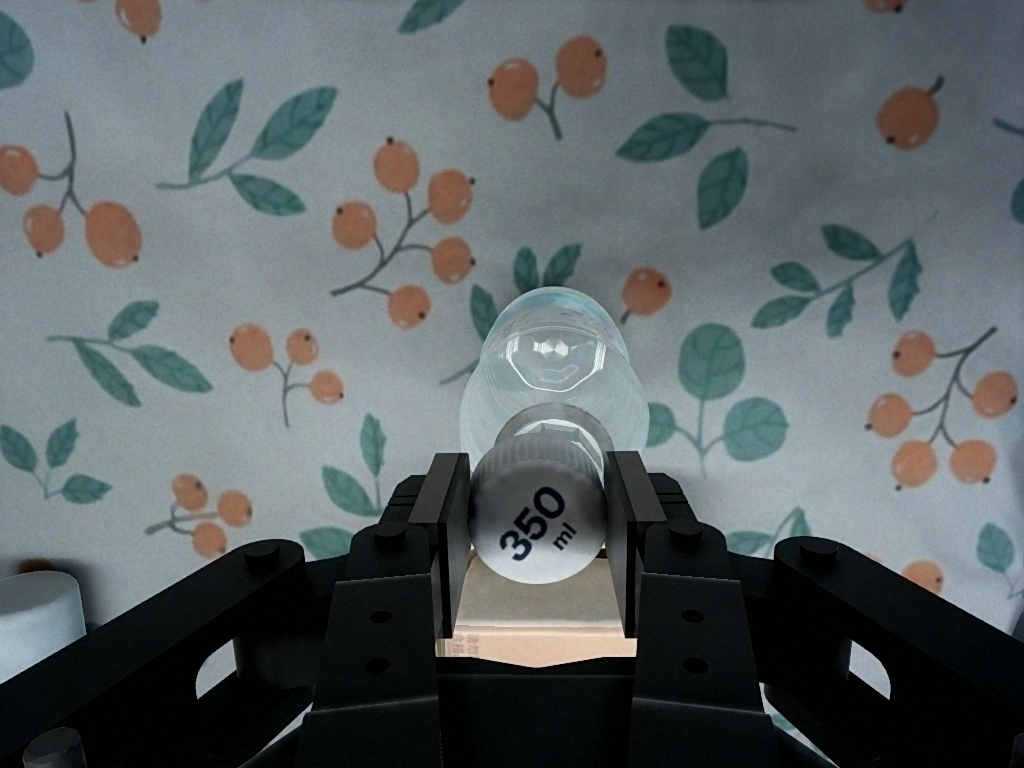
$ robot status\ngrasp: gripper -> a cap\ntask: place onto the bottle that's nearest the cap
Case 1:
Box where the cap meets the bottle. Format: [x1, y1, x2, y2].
[450, 360, 690, 600]
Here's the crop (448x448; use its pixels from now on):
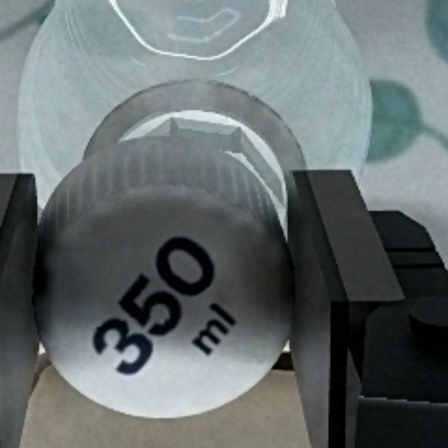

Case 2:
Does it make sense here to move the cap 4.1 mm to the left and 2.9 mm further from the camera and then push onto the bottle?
No. That move goes the wrong way. Tilt the cap's rear end 5° to the left and 4° nearer to the camera, pivoting on its leading end. Move the cap 4.1 mm to the right and 2.9 mm further from the camera. Then slide it straight on.
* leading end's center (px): [159, 248]
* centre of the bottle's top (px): [192, 230]
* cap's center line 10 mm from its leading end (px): [163, 289]
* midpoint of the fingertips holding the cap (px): [163, 272]
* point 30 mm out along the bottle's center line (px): [192, 336]
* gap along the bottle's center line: 13.1 mm
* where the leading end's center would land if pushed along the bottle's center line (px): [161, 208]
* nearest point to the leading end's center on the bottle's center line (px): [192, 272]
